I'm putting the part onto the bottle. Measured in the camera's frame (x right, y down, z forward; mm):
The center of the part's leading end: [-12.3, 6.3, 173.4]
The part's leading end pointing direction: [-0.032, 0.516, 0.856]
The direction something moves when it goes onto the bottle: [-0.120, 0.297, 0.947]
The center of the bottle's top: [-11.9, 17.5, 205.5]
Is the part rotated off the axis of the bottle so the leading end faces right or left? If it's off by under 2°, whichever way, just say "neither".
right

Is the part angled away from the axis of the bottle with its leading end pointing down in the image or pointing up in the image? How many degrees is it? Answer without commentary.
14° down

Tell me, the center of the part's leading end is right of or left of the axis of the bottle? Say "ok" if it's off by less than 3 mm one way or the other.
left

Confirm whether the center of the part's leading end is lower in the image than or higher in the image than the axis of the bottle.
higher
